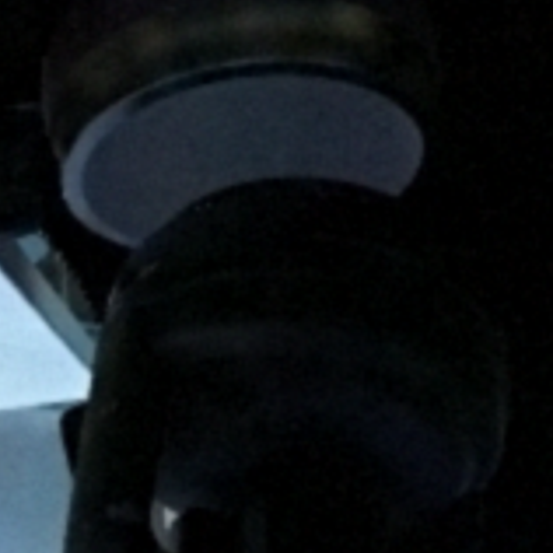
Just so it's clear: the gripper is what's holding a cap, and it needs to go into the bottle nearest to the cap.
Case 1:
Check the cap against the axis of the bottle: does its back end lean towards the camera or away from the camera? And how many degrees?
Towards, 21°
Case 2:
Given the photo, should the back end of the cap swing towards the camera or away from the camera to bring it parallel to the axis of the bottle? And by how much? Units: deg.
Away, 21°
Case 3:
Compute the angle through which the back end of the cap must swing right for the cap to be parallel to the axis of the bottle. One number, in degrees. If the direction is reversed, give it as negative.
11
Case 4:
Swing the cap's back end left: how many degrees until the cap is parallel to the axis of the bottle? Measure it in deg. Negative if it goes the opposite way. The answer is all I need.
-11
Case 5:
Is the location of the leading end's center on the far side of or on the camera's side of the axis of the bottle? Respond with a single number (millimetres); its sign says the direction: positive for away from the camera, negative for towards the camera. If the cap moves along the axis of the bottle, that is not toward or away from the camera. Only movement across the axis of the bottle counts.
7.5
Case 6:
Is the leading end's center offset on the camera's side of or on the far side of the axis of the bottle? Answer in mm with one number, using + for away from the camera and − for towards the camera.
7.5
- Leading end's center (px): (309, 309)
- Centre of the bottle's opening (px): (253, 178)
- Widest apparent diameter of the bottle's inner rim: 344 px
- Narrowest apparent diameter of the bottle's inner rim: 173 px
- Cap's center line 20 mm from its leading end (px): (300, 391)
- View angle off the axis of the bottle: 60°
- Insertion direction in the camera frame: [-0.13, -0.96, 0.24]
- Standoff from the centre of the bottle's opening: 27.6 mm
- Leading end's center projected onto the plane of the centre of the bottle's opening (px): (290, 190)
